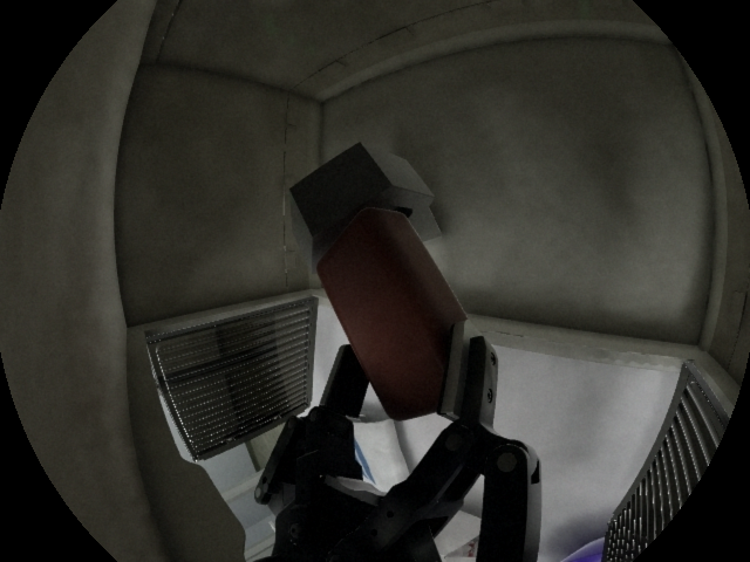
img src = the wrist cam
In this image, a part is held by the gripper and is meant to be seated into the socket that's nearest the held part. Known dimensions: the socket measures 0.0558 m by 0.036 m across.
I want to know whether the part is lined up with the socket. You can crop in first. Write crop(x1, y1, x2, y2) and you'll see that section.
crop(150, 190, 470, 510)
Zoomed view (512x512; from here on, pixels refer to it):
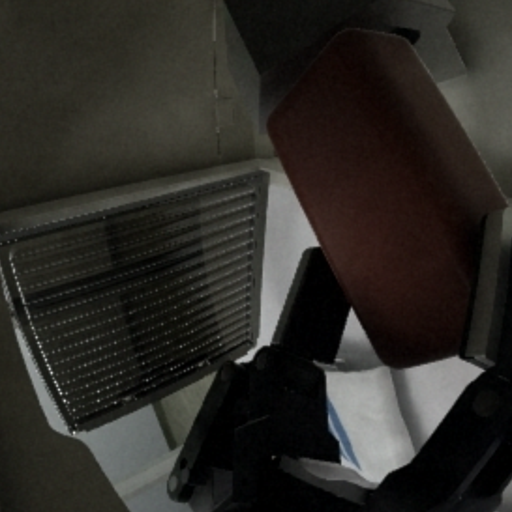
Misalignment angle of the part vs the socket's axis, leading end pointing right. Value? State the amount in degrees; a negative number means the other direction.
+1.2
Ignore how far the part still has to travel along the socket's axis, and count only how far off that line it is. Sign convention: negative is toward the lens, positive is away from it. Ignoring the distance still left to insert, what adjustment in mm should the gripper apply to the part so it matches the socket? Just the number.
19.4
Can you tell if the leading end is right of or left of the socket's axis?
left
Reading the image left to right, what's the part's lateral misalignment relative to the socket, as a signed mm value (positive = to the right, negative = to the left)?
-8.9 mm
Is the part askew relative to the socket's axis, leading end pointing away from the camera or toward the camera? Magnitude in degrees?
away, 2.8 deg
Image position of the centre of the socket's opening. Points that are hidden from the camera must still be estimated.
[356, 73]
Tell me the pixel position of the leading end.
[328, 74]
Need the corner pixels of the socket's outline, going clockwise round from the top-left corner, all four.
[373, 23], [428, 31], [343, 109], [285, 117]
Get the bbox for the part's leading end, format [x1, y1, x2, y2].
[263, 23, 397, 115]
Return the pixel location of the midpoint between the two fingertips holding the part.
[412, 228]
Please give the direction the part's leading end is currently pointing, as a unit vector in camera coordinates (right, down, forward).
[-0.45, -0.85, 0.28]
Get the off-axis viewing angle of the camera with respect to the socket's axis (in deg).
67.8 deg
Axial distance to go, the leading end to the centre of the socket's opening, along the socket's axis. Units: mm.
2.8 mm
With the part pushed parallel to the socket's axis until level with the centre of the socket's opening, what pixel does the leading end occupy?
[324, 68]
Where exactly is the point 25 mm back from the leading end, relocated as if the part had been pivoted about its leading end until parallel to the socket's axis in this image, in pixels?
[363, 134]
